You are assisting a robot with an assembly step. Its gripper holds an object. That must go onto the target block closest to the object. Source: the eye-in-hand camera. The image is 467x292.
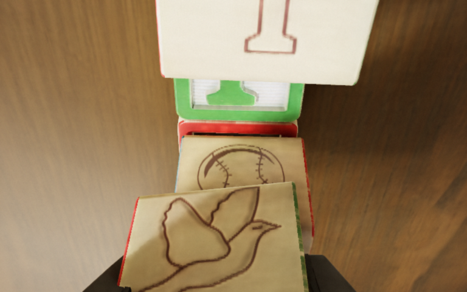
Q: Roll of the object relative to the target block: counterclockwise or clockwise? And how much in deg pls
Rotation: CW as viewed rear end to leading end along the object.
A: counterclockwise, 10 degrees
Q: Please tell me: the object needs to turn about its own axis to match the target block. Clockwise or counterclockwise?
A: clockwise
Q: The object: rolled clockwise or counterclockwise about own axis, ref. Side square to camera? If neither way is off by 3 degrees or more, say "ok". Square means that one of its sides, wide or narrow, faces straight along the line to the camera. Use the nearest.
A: counterclockwise
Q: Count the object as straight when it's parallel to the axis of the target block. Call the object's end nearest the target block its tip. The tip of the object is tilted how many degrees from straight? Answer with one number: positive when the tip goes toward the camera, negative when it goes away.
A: -5°
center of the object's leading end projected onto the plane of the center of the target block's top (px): [229, 135]
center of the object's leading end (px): [226, 235]
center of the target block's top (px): [239, 71]
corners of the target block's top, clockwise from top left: [166, 7], [317, 11], [300, 123], [175, 120]
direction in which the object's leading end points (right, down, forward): [0.01, -0.63, 0.77]
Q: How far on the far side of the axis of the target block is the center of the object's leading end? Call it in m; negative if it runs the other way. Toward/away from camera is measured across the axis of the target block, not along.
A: 0.0196
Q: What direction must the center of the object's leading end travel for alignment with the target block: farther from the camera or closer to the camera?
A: closer
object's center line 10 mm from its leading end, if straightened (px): [225, 278]
